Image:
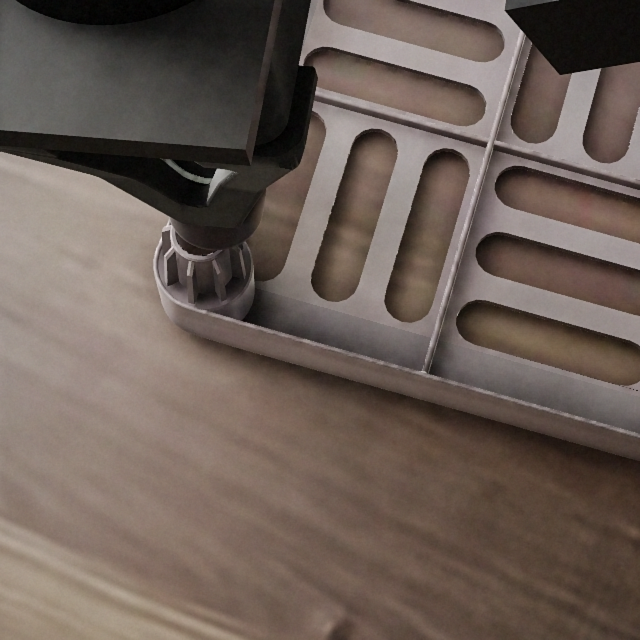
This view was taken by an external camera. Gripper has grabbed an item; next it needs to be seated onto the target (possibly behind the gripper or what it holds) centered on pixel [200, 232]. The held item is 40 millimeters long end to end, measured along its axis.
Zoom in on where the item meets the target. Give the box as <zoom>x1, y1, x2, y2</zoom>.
<zoom>130, 120, 300, 290</zoom>
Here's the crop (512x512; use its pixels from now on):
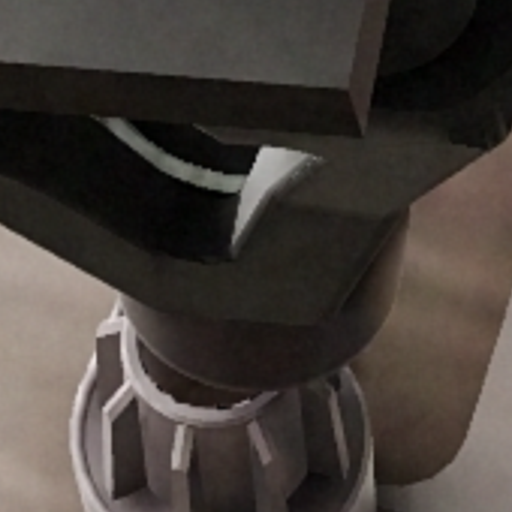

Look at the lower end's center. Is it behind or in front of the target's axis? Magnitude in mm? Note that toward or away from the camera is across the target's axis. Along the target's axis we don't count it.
5 mm behind

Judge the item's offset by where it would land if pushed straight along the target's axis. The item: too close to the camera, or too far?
Too far

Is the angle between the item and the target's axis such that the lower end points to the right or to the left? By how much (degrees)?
1° left

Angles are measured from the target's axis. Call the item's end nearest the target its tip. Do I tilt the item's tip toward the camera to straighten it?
No.

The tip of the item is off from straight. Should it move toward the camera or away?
away

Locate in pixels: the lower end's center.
[257, 270]

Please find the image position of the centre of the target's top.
[213, 338]

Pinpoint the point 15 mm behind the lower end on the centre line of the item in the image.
[258, 182]

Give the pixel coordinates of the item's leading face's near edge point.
[265, 400]

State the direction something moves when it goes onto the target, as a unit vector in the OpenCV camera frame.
[-0.03, 0.33, 0.94]

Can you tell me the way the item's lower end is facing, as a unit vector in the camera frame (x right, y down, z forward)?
[-0.05, 0.40, 0.92]

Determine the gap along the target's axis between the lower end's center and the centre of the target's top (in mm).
1

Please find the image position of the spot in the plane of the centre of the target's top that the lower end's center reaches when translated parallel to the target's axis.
[258, 277]
